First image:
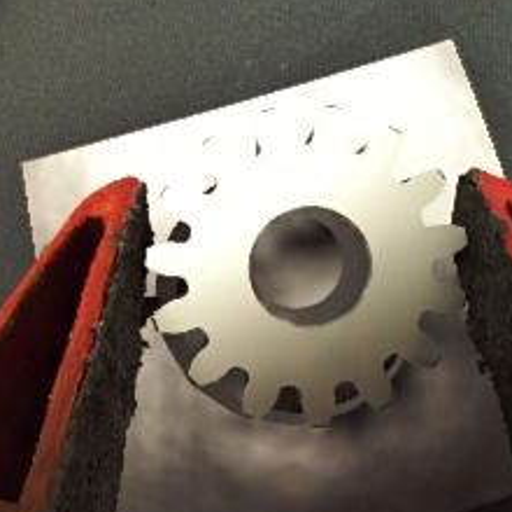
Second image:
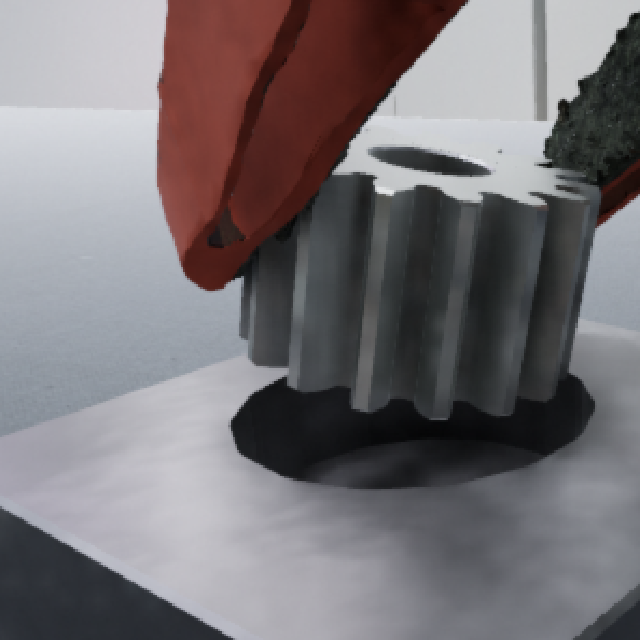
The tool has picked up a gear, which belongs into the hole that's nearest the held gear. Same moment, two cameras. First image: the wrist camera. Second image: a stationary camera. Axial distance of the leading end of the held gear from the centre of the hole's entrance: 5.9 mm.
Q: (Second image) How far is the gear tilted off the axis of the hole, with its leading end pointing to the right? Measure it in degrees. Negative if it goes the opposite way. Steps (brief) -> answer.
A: Leading end at (407, 351)
20 mm back along its center line: (426, 202)
If it were straight, that would be at (396, 199)
The difference has a component of 29.6 px to the right
At about 8.11 px/mm, that's 29.6 / 8.11 = 3.6 mm
Its rear end leans asin(3.6 / 20) = 10° that way, so its leading end points to the left
=> -10
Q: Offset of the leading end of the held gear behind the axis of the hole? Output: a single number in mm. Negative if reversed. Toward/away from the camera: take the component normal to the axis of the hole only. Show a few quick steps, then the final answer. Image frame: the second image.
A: Leading end at (407, 351), hole at (415, 406)
Gap along the axis ≈ 5.9 mm
Pushed straight in, it lands at (410, 392)
Its miss has a component of 14.0 px away from the viewer
Scale that way ≈ 2.86 px/mm
Offset = 14.0 / 2.86 = 4.9 mm
=> 4.9
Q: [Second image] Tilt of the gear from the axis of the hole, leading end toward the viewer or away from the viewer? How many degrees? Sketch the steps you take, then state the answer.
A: If it were straight, the gear would be seen about 71° from end-on
It's seen about 69° from end-on
Its rear end leans 71 - 69 = 2° toward the viewer, so its leading end points away from the viewer
=> 2° away
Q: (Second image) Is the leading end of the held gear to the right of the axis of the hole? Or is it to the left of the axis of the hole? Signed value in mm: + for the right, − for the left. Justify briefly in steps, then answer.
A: Leading end at (407, 351), hole at (415, 406)
Gap along the axis ≈ 5.9 mm
Pushed straight in, it lands at (410, 392)
Its miss has a component of 4.0 px to the left
Scale that way ≈ 7.67 px/mm
Offset = 4.0 / 7.67 = 0.5 mm
=> -0.5
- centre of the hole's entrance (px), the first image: (287, 291)
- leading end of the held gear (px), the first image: (296, 261)
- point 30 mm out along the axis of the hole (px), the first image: (267, 280)
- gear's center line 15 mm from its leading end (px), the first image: (304, 264)
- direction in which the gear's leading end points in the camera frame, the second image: [-0.17, 0.91, 0.37]
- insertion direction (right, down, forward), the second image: [0.02, 0.93, 0.37]
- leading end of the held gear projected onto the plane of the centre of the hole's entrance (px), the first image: (299, 265)
